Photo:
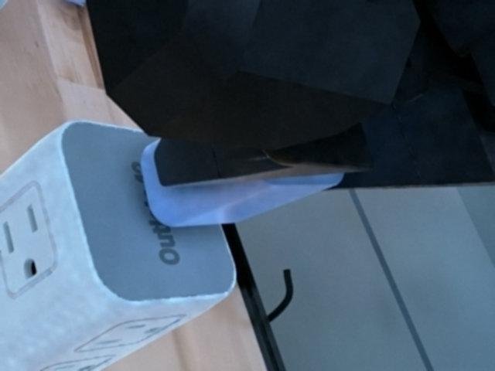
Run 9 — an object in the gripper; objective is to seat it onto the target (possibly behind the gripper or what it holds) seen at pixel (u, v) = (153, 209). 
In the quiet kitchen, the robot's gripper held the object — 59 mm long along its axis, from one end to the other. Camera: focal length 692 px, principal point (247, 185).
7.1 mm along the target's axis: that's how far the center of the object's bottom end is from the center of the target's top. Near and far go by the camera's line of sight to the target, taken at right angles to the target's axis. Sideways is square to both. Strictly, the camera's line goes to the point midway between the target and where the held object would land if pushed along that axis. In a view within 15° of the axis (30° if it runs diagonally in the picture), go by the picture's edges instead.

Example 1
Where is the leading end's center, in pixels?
(196, 184)
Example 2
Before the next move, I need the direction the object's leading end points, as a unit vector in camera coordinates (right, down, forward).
[-0.69, 0.29, 0.66]
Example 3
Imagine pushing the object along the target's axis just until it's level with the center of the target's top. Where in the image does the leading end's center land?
(181, 194)
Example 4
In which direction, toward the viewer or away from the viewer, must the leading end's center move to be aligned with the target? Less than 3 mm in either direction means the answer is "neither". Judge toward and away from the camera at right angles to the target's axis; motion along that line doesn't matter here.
toward
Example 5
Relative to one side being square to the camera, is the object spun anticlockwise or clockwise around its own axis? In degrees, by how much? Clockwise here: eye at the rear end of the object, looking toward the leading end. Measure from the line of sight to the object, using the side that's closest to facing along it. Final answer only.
clockwise, 17°
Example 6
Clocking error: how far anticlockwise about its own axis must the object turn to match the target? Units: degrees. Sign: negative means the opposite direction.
-2
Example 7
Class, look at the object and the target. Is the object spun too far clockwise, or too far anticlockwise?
anticlockwise
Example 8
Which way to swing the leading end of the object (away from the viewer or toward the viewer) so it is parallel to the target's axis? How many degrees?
toward, 10°
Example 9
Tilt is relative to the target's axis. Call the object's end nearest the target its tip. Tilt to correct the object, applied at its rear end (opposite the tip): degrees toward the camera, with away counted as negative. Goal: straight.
-10°
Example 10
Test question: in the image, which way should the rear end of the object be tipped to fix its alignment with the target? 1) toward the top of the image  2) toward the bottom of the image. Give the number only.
1
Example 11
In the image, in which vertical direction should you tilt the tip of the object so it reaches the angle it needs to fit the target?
Down
